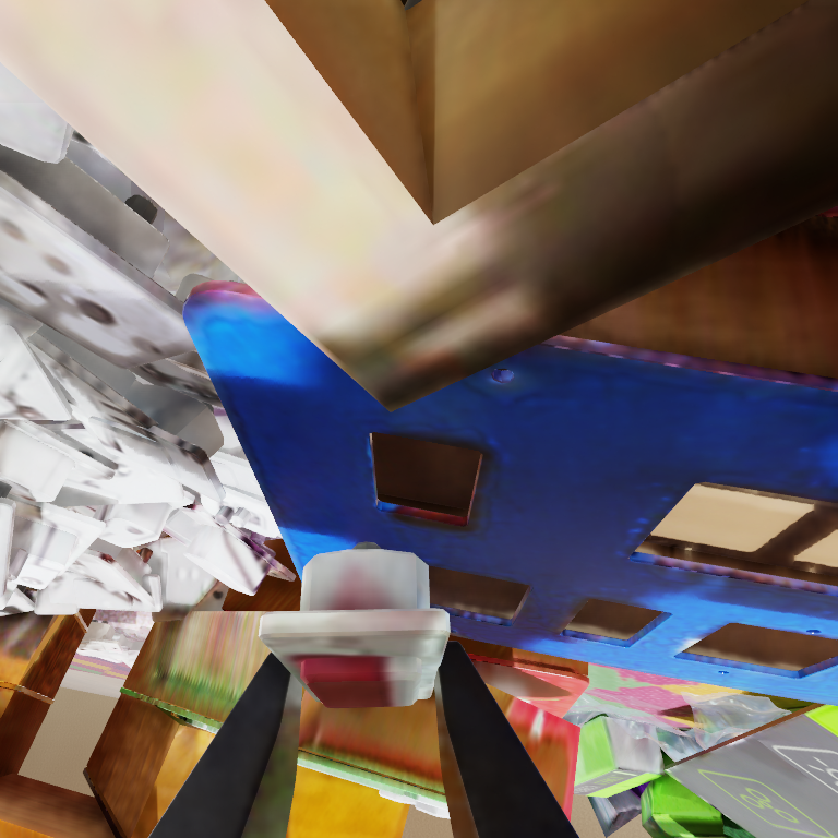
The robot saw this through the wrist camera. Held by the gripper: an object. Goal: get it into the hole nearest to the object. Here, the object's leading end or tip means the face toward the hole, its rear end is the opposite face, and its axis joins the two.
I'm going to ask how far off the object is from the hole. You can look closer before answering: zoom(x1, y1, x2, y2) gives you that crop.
zoom(170, 270, 640, 740)
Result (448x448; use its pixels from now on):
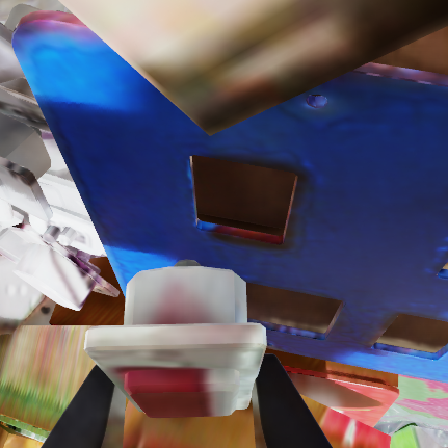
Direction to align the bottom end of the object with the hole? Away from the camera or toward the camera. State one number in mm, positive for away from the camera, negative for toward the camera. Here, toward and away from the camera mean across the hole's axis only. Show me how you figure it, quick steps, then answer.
Leading end at (189, 276), hole at (240, 204)
Gap along the axis ≈ 17.6 mm
Pushed straight in, it lands at (209, 193)
Its miss has a component of 3.8 px toward the camera
Scale that way ≈ 2.21 px/mm
Offset = 3.8 / 2.21 = 1.7 mm
So: 1.7
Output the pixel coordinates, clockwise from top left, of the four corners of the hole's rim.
(188, 154), (298, 173), (282, 244), (196, 228)
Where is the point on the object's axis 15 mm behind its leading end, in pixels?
(188, 362)
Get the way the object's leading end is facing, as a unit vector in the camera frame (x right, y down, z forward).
[-0.03, -0.84, 0.54]
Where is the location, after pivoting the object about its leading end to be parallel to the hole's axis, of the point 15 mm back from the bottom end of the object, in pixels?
(168, 360)
